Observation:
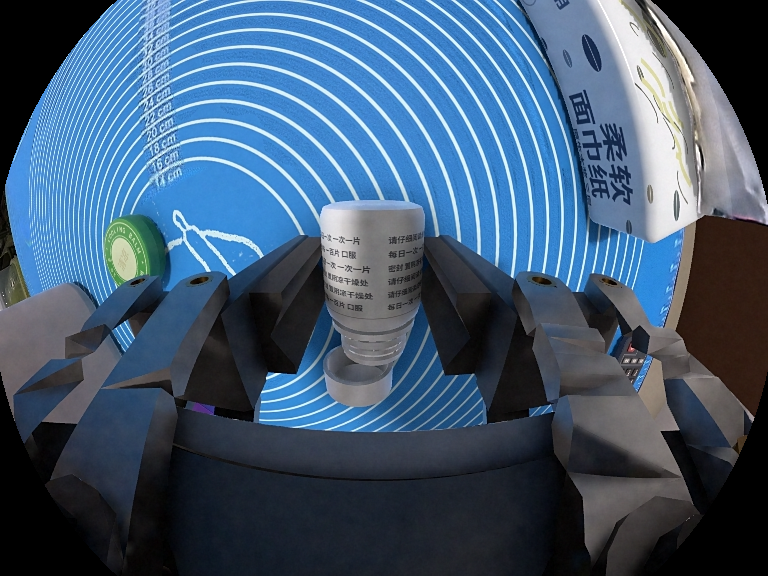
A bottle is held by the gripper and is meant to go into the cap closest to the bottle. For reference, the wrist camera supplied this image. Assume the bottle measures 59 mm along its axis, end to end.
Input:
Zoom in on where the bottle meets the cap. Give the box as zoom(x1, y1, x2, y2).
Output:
zoom(270, 120, 600, 450)
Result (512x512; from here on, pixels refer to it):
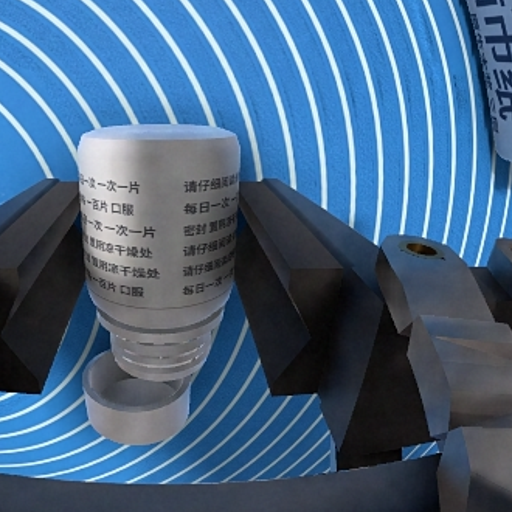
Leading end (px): [160, 353]
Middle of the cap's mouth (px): [136, 373]
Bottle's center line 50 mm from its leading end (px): [159, 166]
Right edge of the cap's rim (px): [183, 372]
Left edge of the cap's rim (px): [89, 374]
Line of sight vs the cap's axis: 51°
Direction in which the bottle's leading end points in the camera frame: [-0.01, 0.93, 0.38]
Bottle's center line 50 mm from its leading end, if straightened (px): [159, 167]
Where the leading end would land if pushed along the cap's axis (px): [161, 381]

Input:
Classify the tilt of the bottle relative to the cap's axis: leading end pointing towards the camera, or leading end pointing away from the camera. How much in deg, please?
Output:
Towards, 1°

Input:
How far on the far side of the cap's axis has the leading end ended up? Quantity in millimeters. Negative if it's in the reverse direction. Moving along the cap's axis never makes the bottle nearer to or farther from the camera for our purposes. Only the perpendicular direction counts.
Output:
-4.0

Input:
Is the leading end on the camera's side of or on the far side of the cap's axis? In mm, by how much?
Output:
Camera's side, 4.0 mm

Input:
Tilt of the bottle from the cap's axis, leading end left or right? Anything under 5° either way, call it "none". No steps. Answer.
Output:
none

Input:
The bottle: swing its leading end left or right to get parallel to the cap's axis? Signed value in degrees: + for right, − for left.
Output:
0

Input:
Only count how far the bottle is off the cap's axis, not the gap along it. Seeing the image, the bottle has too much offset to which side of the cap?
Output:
The right

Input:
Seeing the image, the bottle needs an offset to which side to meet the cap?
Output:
The left
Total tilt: 1°
